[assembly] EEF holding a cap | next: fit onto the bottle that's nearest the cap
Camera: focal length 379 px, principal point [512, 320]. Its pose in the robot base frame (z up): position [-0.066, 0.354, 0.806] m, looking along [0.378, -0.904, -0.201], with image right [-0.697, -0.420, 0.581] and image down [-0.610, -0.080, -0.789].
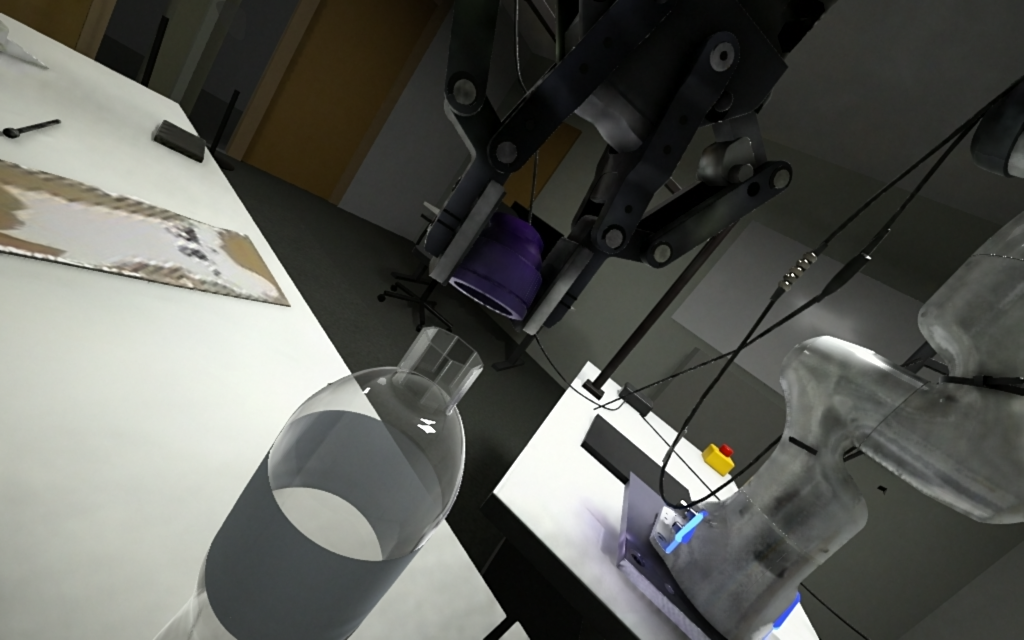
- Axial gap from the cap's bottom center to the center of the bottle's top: 21 mm
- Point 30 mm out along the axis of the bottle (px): [500, 282]
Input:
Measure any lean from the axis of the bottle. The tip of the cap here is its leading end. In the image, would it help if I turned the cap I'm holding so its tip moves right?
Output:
No
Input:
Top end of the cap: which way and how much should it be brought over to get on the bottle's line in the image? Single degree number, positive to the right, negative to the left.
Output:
6°
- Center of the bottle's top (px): [454, 347]
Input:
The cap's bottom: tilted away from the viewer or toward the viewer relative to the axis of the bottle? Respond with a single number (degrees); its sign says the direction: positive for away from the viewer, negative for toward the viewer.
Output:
-18
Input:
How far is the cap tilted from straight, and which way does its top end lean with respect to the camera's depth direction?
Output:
18 degrees, top end away from the camera
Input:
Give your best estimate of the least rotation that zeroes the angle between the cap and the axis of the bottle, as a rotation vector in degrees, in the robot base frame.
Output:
[-14, -14, 0]
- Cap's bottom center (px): [483, 299]
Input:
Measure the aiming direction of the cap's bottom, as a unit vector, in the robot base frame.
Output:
[-0.23, 0.23, -0.94]
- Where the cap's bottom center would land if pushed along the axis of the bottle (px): [450, 345]
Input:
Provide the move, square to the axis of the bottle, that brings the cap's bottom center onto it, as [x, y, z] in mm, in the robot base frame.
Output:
[-0.7, -1.9, 0.0]
